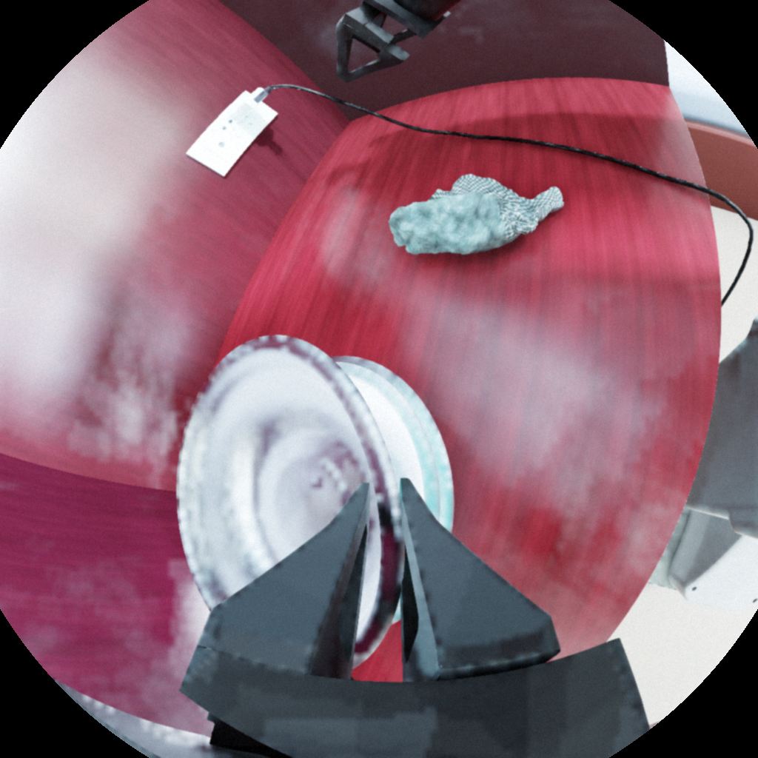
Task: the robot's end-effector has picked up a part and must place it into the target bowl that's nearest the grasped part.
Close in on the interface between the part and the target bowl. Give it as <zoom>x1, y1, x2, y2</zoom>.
<zoom>80, 290, 530, 740</zoom>
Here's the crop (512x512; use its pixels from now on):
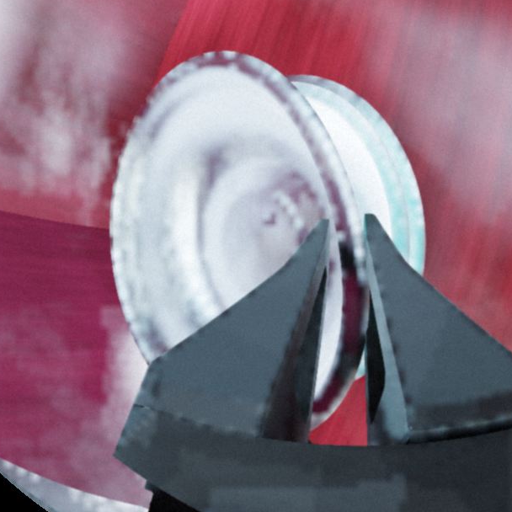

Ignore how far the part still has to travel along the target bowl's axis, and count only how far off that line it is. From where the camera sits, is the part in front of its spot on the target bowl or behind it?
in front

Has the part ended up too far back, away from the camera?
No

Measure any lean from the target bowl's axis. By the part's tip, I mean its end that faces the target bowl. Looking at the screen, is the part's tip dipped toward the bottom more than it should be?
No

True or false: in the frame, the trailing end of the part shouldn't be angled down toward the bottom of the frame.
True

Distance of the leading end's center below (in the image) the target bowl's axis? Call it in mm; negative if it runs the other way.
6.2

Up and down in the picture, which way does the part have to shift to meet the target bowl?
Up

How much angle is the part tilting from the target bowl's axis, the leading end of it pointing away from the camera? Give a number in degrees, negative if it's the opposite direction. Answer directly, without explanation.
0.6

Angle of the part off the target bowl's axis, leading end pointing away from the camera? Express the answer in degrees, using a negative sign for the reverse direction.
0.6

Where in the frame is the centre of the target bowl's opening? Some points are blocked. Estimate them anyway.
x=255, y=234

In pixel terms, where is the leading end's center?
x=257, y=245

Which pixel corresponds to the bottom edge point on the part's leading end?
x=268, y=337

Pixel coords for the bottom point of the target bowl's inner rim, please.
x=264, y=371

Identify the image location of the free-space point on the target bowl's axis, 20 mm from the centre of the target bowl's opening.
x=227, y=233

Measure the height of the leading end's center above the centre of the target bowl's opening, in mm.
7.8

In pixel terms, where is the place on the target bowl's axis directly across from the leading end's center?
x=245, y=233
